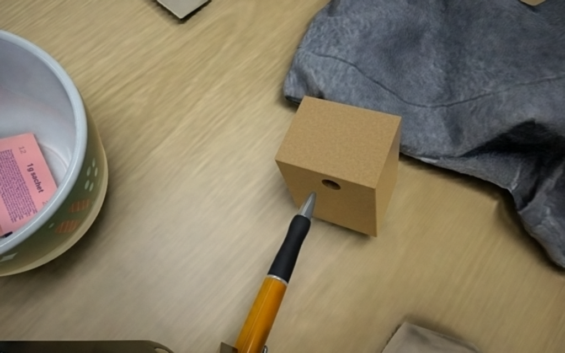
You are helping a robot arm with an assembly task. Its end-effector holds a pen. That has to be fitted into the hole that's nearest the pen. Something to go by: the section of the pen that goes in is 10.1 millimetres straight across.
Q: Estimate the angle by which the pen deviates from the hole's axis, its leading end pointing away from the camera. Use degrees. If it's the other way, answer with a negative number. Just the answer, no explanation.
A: 11
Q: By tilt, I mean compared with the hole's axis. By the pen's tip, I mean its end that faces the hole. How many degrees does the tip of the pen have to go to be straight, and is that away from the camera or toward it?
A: 11°, toward the camera
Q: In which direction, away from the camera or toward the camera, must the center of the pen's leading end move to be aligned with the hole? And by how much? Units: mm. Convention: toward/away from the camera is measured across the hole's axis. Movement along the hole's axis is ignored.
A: away, 1.9 mm
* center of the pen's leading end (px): x=314, y=192
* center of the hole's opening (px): x=331, y=184
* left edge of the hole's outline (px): x=321, y=180
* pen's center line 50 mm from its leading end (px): x=278, y=276
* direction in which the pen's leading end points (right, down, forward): [0.37, -0.77, 0.52]
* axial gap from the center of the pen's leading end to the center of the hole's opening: 8.7 mm
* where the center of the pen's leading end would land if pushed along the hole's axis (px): x=320, y=178
